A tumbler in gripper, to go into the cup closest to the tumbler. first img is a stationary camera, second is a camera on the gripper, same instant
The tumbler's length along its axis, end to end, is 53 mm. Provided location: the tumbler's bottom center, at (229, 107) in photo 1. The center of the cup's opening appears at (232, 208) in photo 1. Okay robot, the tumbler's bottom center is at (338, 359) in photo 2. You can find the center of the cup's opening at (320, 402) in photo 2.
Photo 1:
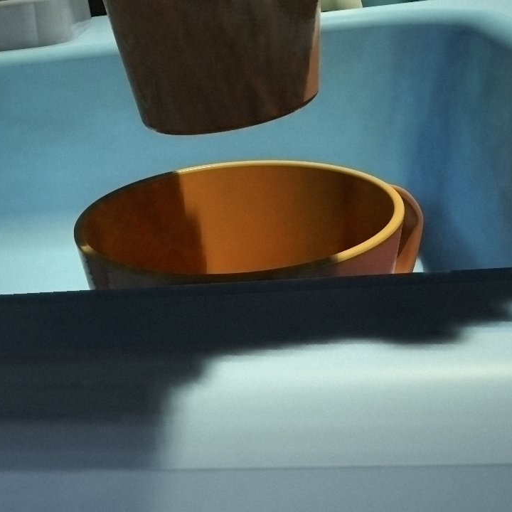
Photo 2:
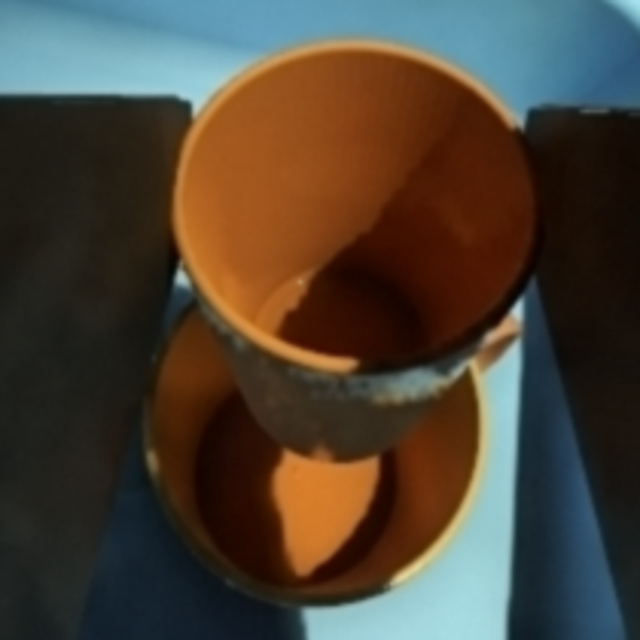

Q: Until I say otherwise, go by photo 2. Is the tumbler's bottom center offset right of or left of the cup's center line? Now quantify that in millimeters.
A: 0 mm

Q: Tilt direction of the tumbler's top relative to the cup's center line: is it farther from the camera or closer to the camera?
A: closer

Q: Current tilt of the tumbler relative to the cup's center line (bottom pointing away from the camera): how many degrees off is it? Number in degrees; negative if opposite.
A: 2.1

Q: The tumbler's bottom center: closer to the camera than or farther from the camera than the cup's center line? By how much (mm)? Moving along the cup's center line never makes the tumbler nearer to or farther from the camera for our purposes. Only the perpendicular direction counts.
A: 1 mm farther

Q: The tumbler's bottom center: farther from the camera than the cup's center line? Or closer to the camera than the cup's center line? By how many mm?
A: 1 mm farther

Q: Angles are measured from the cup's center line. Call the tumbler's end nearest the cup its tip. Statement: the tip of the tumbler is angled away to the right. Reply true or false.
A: true

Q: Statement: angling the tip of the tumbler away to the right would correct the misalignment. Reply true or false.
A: false
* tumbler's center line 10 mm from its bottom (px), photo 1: (220, 49)
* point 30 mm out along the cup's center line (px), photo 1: (221, 38)
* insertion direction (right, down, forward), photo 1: [0.13, 0.90, 0.42]
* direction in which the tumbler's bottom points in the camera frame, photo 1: [0.21, 0.88, 0.42]
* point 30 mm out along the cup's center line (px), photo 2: (344, 331)
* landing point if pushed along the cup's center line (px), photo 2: (324, 399)
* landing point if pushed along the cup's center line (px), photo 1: (235, 207)

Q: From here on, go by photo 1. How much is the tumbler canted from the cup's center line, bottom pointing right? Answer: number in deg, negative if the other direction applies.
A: 4.8
